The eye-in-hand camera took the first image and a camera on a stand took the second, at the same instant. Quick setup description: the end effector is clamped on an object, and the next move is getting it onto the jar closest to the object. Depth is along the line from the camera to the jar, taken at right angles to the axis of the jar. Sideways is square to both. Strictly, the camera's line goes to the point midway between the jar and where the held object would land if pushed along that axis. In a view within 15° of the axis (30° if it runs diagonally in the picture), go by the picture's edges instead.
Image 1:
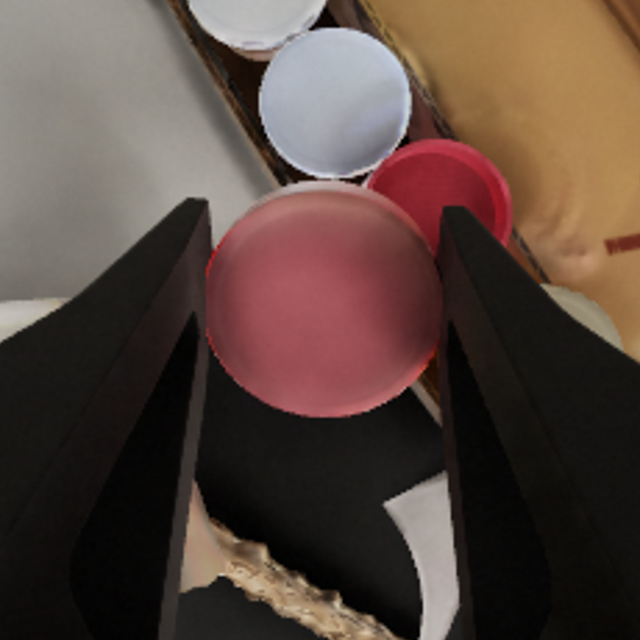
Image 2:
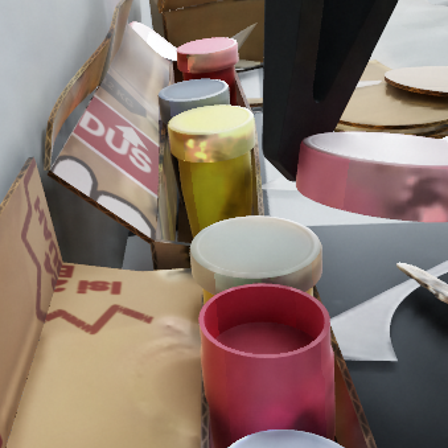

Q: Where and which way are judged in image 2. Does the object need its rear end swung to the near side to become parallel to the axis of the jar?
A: Yes
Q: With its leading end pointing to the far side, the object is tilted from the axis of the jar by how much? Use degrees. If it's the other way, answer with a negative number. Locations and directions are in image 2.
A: -12
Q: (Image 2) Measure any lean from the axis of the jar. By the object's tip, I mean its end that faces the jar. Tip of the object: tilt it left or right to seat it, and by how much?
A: Right by 8°
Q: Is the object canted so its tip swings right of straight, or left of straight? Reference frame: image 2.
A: Left
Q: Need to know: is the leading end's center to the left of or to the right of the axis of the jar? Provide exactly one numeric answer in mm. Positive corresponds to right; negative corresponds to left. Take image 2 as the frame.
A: 22.2
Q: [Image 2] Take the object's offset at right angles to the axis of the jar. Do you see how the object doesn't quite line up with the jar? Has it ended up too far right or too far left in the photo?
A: It's ended up too far right.
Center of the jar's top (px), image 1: (438, 213)
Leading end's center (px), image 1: (324, 290)
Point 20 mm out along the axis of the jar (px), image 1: (458, 203)
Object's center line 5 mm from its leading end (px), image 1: (324, 300)
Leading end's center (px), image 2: (386, 196)
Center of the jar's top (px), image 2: (262, 317)
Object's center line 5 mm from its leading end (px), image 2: (390, 169)
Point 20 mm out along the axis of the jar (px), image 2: (255, 230)
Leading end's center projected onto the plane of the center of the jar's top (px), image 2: (385, 312)
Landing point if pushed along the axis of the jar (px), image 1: (321, 288)
